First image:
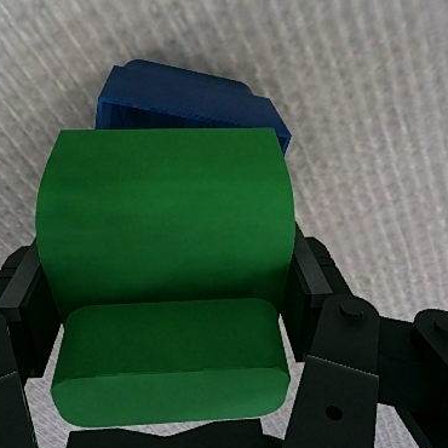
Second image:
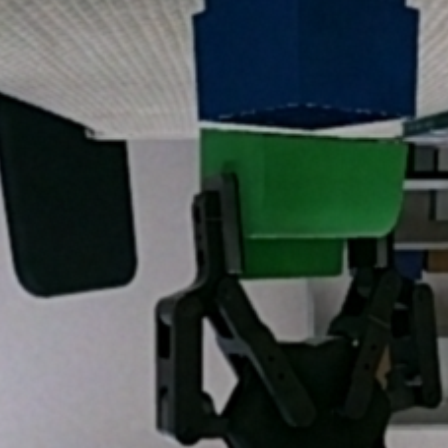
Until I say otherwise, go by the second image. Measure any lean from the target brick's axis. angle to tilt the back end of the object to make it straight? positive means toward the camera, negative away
+7°

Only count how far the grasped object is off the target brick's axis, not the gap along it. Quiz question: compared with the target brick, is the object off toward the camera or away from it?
Toward it

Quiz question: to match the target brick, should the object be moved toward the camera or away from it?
Away from it

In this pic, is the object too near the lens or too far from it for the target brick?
Too near

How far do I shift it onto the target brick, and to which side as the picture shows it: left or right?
2.3 mm to the right

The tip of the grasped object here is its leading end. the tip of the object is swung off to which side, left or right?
right

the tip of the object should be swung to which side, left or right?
left
